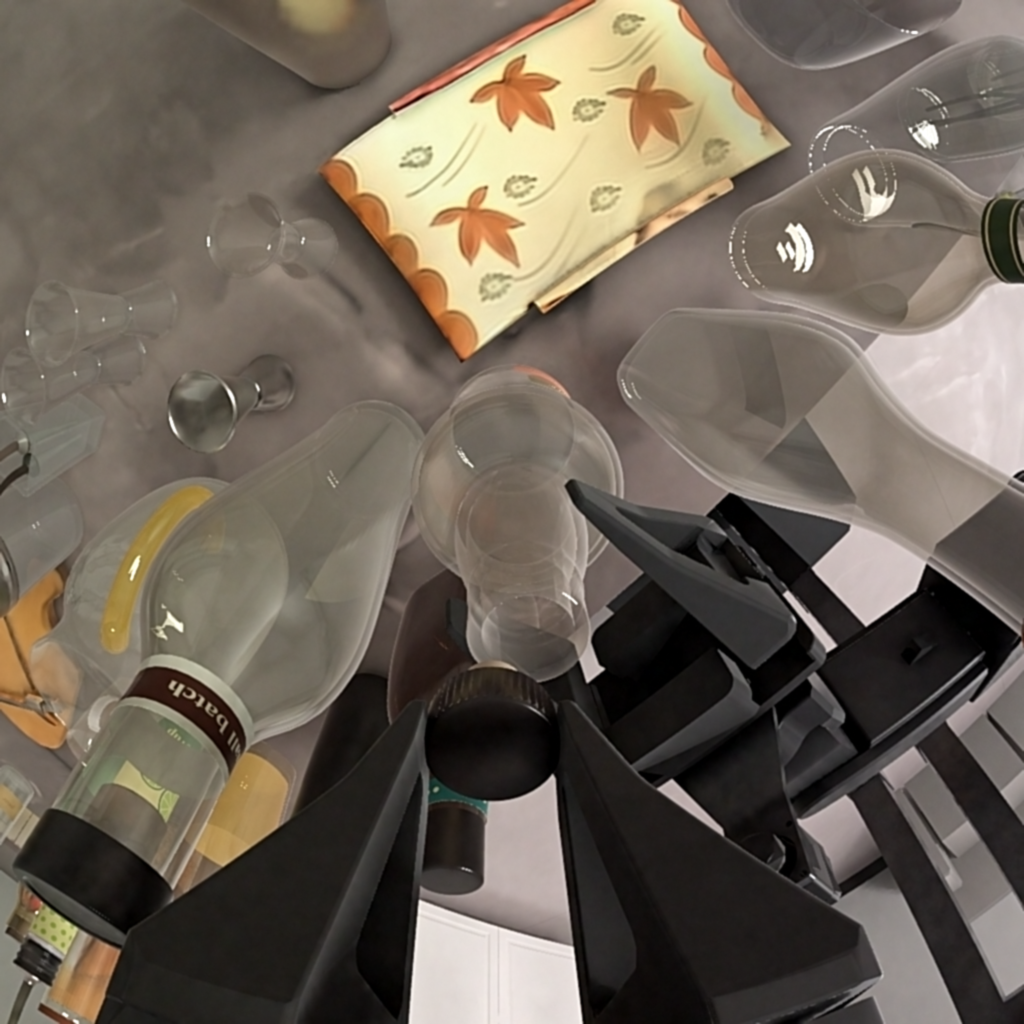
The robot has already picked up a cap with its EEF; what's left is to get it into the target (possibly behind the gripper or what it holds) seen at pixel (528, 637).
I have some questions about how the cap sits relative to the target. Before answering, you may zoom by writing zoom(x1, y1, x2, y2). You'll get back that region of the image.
zoom(360, 530, 660, 830)
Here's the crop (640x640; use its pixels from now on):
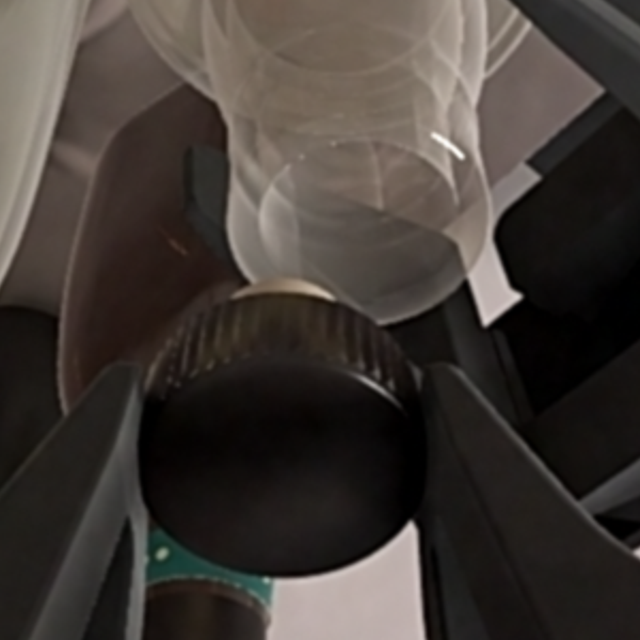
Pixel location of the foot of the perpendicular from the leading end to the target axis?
(362, 254)
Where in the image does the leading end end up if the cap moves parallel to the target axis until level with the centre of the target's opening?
(282, 306)
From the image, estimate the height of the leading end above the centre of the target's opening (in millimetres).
4.8
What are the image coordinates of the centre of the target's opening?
(360, 229)
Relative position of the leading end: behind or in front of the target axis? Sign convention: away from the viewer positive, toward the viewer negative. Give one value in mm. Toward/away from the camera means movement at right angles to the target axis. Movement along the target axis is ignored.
11.1
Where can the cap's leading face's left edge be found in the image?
(215, 333)
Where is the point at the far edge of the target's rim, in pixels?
(360, 306)
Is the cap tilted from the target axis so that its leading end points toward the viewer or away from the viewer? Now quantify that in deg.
10.8° away
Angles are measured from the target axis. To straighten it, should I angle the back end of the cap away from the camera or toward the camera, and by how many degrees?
Away from the camera, 10.8 degrees
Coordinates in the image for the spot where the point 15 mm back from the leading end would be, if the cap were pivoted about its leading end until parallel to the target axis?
(280, 426)
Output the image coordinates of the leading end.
(282, 332)
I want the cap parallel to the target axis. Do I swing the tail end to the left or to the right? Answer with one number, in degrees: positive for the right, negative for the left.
-1.0
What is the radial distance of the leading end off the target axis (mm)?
14.4
